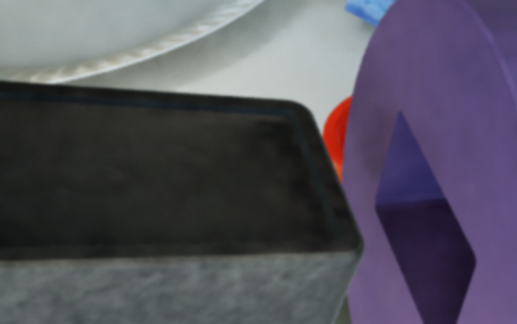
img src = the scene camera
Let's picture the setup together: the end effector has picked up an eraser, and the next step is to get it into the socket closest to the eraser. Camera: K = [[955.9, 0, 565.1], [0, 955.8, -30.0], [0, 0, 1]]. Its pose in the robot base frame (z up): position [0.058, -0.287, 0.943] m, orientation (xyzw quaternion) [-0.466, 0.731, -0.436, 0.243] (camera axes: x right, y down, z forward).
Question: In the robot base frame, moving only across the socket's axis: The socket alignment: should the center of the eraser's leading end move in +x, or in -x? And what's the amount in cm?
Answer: 0.03 cm +x
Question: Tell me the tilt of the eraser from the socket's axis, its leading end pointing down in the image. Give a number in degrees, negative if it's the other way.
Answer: 5
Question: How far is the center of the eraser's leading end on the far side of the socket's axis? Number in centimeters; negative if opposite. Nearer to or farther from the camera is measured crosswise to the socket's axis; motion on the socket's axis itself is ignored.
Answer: -0.37
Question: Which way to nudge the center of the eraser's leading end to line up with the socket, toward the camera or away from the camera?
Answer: Away
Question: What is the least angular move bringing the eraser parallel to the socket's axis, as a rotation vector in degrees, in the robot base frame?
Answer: [-7, 0, 0]
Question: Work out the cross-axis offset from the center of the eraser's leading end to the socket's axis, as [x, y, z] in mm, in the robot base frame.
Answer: [0.3, 1.3, -4.9]
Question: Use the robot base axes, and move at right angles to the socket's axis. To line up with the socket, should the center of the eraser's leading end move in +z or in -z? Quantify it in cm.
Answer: 0.49 cm -z
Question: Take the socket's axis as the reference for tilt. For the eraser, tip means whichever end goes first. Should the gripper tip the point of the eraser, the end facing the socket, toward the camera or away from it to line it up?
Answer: Toward the camera
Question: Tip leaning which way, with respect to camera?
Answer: Away from the camera.
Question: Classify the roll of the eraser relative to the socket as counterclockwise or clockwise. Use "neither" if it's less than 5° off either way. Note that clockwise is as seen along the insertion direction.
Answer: neither
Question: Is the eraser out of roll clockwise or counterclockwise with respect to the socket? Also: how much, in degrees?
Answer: 0°
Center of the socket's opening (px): (419, 229)
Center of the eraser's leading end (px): (317, 224)
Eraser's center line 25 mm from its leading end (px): (197, 225)
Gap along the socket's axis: 2.47 cm
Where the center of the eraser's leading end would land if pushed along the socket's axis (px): (424, 213)
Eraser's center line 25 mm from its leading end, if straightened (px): (194, 237)
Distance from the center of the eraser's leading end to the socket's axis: 0.51 cm
